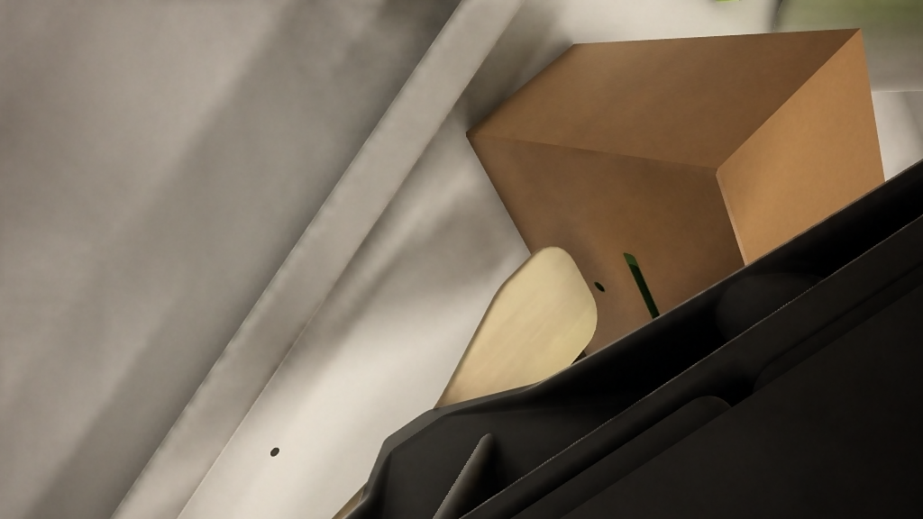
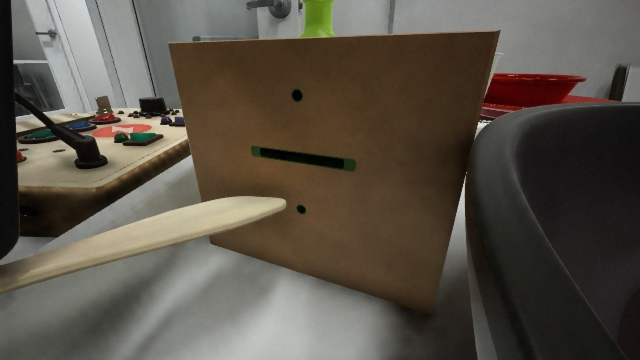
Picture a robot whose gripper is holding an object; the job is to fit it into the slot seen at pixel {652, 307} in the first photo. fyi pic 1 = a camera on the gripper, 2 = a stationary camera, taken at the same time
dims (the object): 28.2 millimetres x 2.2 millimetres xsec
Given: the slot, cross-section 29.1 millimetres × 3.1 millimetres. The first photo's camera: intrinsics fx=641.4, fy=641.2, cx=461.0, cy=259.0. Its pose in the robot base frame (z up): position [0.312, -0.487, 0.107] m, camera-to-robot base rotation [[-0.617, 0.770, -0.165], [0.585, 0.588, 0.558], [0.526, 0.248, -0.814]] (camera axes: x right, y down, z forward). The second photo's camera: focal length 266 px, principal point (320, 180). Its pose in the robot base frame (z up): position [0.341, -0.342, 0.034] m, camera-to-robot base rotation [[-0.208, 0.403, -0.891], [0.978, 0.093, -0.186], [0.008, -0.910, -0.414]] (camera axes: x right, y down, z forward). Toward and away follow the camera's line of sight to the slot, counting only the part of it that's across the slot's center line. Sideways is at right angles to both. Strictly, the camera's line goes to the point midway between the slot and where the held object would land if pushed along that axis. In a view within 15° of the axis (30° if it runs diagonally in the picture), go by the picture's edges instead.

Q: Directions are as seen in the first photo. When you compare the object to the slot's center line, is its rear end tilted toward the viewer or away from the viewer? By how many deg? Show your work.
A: If it were straight, the object would be seen about 68° from end-on
It's seen about 53° from end-on
Its rear end leans 68 - 53 = 15° toward the viewer, so its leading end points away from the viewer
=> 15° toward

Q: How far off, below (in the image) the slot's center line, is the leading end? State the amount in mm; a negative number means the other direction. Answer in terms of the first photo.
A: -17.4

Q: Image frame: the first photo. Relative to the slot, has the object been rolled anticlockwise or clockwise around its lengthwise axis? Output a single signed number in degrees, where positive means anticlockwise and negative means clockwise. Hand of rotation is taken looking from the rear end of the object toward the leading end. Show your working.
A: Across its leading end, its midline runs from (563, 245) to (598, 308)
Matched to the slot, that would run from (569, 245) to (592, 308)
So it's rolled about 11° anticlockwise
=> 11

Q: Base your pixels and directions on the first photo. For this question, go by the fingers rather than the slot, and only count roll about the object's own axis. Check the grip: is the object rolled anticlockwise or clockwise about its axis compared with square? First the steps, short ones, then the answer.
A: Across its leading end, its midline runs from (563, 245) to (598, 308)
Square in the fingers, that would run from (560, 245) to (601, 308)
So it's rolled about 6° clockwise
=> clockwise

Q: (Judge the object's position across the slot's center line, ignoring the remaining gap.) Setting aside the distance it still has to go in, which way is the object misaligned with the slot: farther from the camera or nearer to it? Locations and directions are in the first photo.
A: Farther

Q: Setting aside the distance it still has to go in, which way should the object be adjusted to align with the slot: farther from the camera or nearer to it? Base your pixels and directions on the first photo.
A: Nearer
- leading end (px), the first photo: (581, 277)
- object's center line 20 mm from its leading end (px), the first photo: (535, 327)
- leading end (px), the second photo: (262, 199)
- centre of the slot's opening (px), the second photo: (299, 157)
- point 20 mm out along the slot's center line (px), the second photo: (262, 182)
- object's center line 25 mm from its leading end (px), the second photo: (193, 220)
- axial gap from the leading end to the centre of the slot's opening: 6.1 mm
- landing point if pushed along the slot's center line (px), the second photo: (273, 191)
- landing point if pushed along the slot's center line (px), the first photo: (597, 262)

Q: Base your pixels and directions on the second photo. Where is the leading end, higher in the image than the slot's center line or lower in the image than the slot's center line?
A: lower

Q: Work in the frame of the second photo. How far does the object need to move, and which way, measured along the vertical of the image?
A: 4.0 mm toward the top
